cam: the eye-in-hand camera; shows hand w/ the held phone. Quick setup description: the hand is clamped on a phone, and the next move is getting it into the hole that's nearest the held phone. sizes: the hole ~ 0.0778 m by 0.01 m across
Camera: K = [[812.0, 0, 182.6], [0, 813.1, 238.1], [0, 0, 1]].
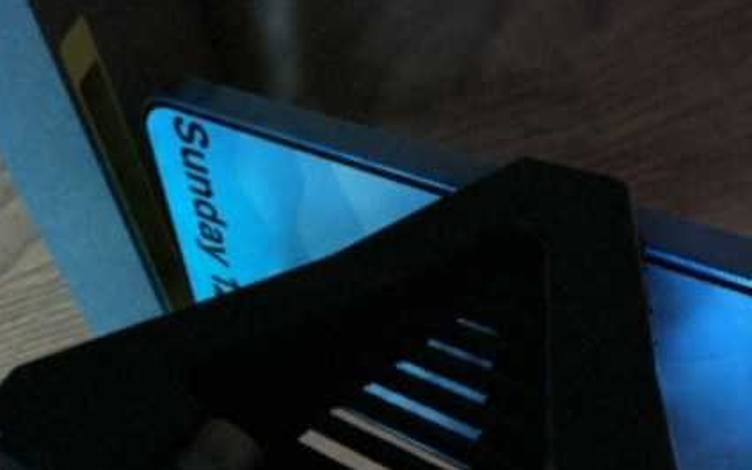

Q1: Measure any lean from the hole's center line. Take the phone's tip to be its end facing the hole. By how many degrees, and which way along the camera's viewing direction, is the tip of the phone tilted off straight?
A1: 12° away from the camera
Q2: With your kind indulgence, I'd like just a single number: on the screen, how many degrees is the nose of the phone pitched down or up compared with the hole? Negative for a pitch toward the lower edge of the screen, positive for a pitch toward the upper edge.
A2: +19°
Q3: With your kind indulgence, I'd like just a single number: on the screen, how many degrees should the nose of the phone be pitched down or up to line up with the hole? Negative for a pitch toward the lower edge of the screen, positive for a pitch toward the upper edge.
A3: -19°
